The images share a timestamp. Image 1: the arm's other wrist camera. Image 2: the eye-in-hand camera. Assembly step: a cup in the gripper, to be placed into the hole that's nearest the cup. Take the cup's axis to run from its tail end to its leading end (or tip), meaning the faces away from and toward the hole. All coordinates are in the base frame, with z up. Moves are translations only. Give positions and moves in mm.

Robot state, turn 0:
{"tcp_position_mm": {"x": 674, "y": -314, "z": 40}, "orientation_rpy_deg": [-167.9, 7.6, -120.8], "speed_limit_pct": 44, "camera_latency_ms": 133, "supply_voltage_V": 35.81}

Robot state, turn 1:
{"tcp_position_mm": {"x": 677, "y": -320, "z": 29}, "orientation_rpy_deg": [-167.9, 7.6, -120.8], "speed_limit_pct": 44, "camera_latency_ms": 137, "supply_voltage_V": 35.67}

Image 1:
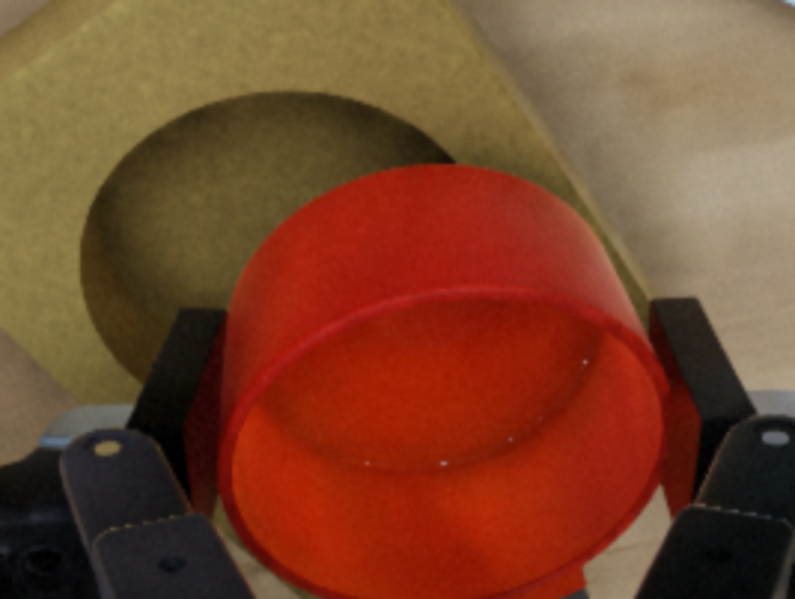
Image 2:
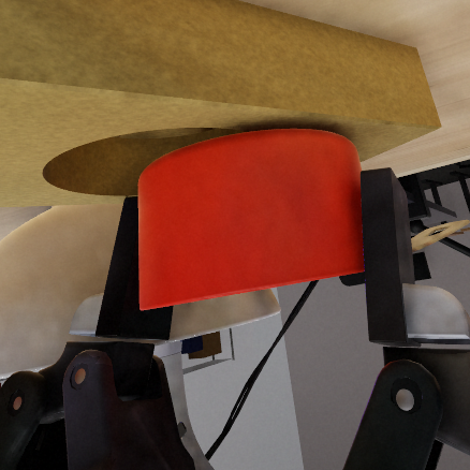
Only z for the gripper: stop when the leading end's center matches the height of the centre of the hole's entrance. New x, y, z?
{"x": 677, "y": -320, "z": 27}
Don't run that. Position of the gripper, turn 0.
{"x": 674, "y": -314, "z": 40}
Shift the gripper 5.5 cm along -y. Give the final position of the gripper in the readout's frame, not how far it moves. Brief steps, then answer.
Now at {"x": 677, "y": -320, "z": 29}
Move by {"x": 0, "y": -55, "z": 0}
x: 677 + 0 = 677
y: -320 - 55 = -375
z: 29 + 0 = 29
So: {"x": 677, "y": -375, "z": 29}
